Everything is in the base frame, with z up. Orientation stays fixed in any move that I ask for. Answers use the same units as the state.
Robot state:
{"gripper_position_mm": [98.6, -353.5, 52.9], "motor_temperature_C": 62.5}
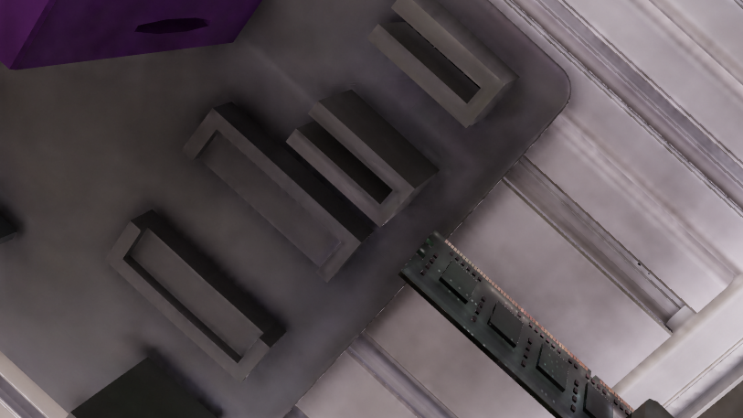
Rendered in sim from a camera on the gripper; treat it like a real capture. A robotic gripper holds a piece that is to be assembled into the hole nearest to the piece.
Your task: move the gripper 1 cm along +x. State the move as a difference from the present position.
[10.0, 0.0, 0.0]
